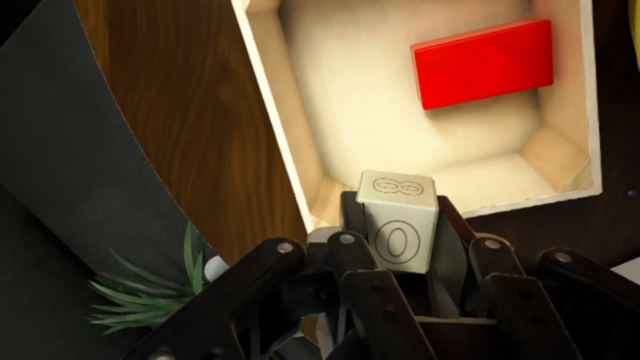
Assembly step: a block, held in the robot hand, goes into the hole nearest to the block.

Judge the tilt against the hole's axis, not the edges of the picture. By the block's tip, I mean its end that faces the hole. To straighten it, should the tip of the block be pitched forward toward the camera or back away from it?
The tip should be pitched forward toward the camera.
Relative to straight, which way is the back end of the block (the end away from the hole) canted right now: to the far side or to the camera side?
Camera side
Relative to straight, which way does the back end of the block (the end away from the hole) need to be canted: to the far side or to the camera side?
Far side
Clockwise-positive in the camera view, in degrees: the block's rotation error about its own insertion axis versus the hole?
3°
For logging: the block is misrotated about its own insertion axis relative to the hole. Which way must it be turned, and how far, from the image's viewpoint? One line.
counterclockwise 3 degrees
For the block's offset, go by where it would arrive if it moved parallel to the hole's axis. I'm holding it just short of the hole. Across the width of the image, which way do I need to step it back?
To the left.
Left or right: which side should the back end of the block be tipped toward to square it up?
Left
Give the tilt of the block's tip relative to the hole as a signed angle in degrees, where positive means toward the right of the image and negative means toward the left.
-15°
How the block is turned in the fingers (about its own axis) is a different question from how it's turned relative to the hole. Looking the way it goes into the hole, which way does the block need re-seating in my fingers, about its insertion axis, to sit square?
Counterclockwise
